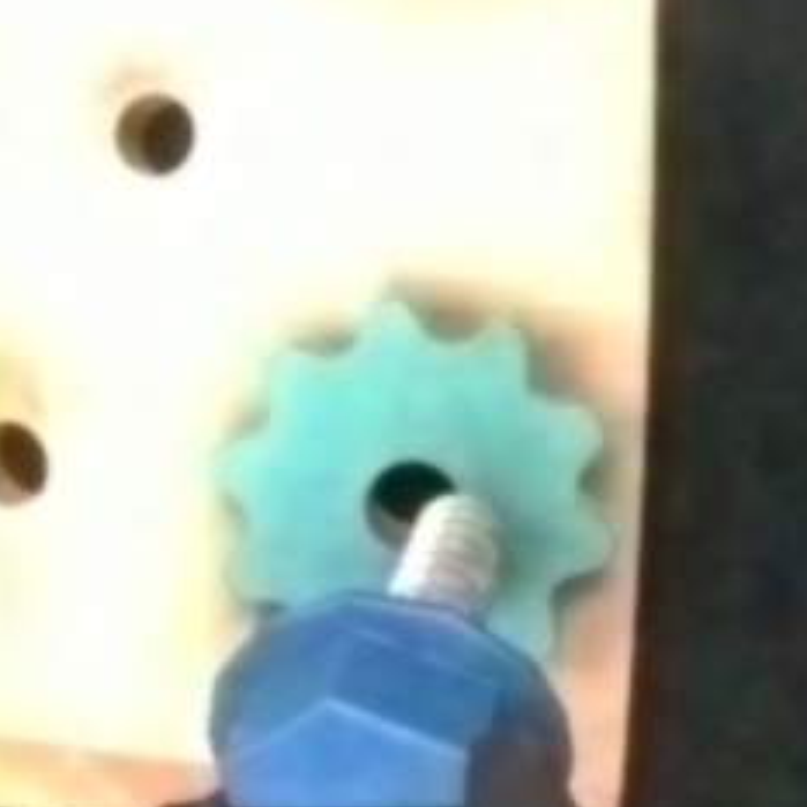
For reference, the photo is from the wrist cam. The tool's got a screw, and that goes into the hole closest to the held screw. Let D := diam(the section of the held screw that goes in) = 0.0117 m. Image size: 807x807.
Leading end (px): (458, 529)
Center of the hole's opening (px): (412, 508)
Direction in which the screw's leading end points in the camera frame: [0.21, -0.22, 0.95]
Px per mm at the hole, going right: 7.8
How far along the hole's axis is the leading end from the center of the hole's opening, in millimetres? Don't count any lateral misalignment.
Hard to tell from nearly end-on: probably 0 to 11 mm. A look from the side would help.
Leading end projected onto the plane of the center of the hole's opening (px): (459, 525)
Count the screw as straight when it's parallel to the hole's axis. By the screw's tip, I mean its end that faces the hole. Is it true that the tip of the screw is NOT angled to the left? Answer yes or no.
yes
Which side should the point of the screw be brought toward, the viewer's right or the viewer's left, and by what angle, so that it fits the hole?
The viewer's left, 5°
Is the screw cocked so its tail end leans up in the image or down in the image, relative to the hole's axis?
Down
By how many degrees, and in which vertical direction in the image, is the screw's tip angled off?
15° up
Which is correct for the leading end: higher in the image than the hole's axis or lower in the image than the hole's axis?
Lower
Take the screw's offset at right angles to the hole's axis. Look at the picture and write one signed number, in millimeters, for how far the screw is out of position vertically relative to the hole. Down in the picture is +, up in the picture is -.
+2.2 mm
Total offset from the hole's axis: 6.4 mm
